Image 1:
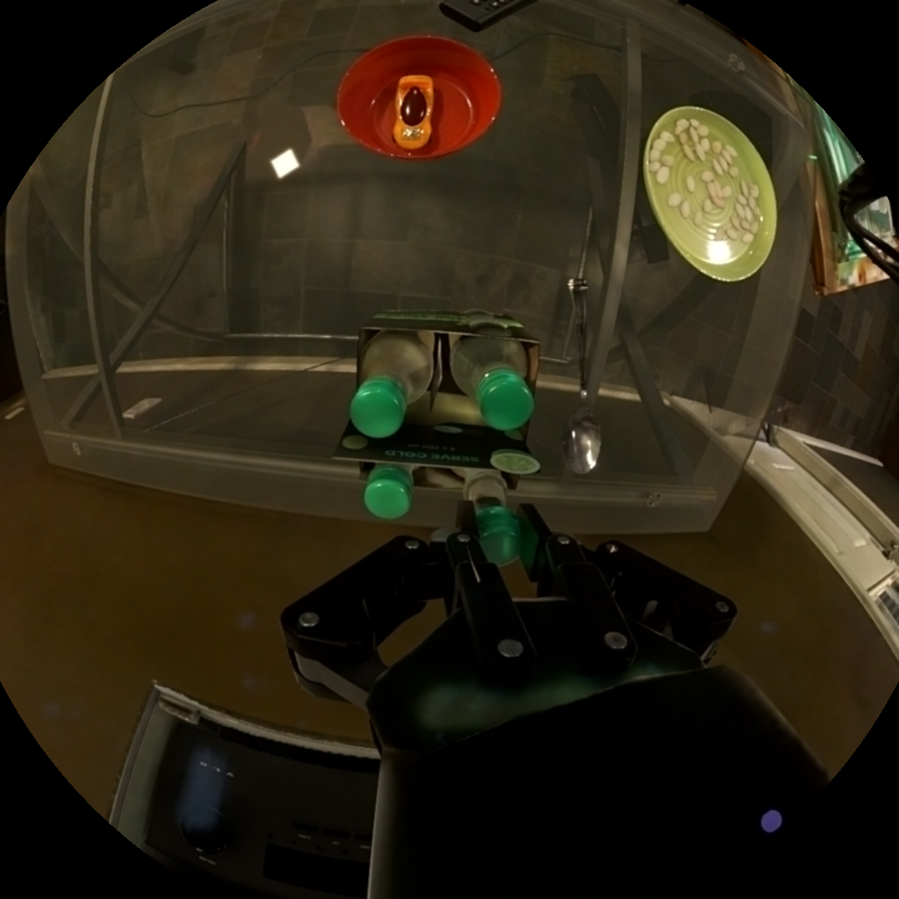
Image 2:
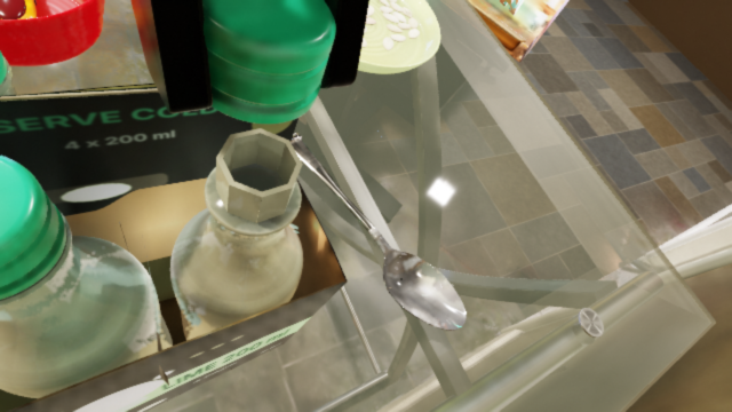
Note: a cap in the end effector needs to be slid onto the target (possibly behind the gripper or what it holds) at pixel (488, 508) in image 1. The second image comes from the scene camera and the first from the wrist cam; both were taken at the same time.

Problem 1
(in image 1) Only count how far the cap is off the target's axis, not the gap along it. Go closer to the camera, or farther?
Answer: Farther.

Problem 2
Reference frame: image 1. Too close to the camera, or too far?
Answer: Too close.

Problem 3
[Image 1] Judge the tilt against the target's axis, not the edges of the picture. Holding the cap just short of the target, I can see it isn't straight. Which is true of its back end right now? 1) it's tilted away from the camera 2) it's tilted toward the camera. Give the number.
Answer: 2

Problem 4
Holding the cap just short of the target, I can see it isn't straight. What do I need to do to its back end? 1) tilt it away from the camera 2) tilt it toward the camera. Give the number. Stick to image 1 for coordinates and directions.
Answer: 1

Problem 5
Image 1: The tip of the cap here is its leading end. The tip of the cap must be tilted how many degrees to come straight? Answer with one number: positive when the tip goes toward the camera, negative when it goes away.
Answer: +2°
